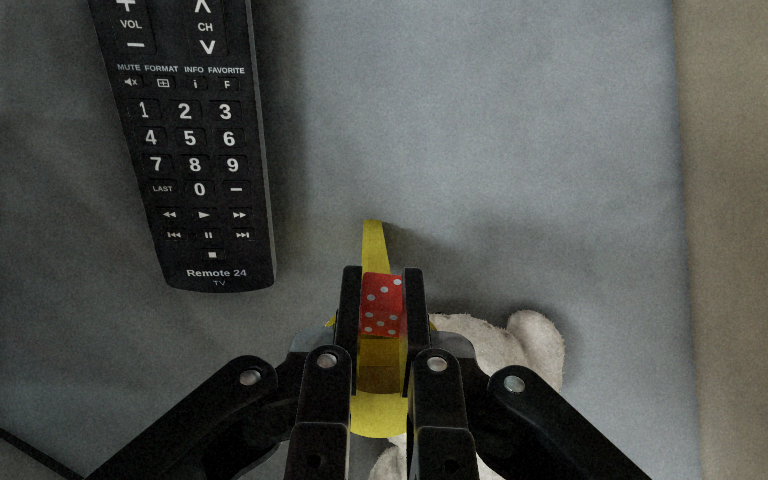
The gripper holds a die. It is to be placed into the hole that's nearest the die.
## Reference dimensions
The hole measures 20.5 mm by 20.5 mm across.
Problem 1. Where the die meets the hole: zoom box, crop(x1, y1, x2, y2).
crop(310, 250, 470, 410)
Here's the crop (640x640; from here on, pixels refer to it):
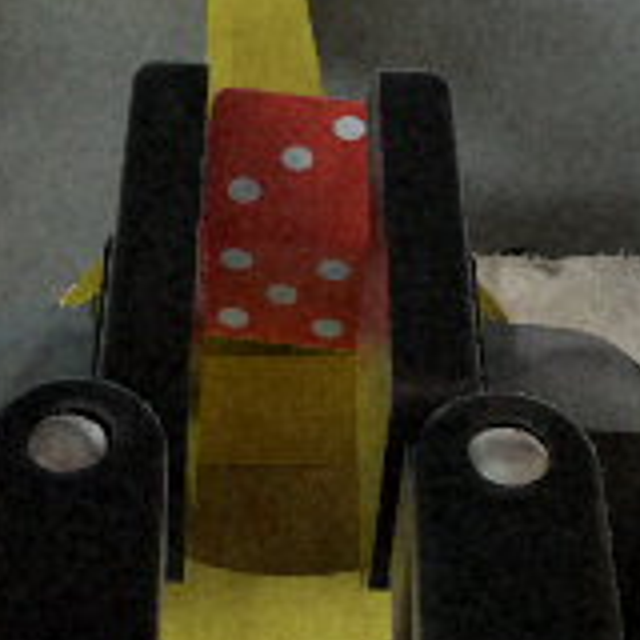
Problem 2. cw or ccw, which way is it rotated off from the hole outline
cw
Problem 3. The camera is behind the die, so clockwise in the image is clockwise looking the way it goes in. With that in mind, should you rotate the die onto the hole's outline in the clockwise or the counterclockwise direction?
Rotate it in the counterclockwise direction.
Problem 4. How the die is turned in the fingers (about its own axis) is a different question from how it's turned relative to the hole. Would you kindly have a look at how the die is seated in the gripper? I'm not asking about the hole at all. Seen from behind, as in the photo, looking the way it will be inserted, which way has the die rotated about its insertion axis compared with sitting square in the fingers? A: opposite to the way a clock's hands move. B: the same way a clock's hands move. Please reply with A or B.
B
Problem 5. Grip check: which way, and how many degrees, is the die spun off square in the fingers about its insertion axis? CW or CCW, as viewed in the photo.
CW 5°
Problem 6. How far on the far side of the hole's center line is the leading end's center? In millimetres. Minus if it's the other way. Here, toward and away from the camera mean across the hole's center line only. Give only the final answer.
2
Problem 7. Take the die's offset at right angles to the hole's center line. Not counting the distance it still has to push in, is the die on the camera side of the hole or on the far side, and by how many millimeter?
On the far side, 2 mm.
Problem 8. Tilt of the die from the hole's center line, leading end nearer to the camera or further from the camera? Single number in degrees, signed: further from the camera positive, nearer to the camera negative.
8
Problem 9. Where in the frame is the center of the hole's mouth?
[284, 370]
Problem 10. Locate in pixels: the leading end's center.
[288, 275]
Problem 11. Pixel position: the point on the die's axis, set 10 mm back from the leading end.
[294, 202]
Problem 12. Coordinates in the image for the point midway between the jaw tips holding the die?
[287, 155]
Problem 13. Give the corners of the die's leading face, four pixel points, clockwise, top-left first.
[211, 195], [384, 215], [371, 361], [186, 339]
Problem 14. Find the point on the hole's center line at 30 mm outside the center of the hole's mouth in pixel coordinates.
[302, 112]
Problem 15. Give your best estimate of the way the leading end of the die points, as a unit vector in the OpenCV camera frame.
[-0.05, 0.72, 0.69]
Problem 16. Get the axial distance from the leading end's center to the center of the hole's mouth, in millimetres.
9
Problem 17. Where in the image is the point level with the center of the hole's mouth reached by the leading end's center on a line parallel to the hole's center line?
[283, 350]
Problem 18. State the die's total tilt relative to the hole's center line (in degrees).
8
